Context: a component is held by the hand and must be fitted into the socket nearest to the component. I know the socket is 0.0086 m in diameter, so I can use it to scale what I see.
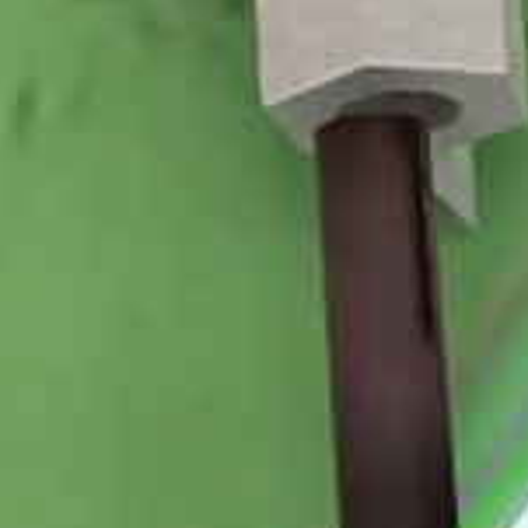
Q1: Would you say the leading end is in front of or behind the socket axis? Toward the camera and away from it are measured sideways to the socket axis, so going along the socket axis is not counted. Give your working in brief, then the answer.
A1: Leading end at (370, 129), socket at (399, 114)
Gap along the axis ≈ 2.3 mm
Pushed straight in, it lands at (368, 96)
Its miss has a component of 19.6 px toward the viewer
Scale that way ≈ 5.43 px/mm
Offset = 19.6 / 5.43 = 3.6 mm
=> in front

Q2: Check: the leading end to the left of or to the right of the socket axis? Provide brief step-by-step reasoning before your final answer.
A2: Leading end at (370, 129), socket at (399, 114)
Gap along the axis ≈ 2.3 mm
Pushed straight in, it lands at (368, 96)
Its miss has a component of 29.7 px to the left
Scale that way ≈ 15.2 px/mm
Offset = 29.7 / 15.2 = 2.0 mm
=> left

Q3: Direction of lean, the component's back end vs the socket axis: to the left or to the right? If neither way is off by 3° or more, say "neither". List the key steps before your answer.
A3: Leading end at (370, 129)
20 mm back along its center line: (392, 434)
If it were straight, that would be at (389, 430)
The difference has a component of 2.6 px to the right
At about 15.93 px/mm, that's 2.6 / 15.93 = 0.2 mm
Its back end leans asin(0.2 / 20) = 1° that way, so its leading end points to the left
=> neither
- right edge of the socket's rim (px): (463, 110)
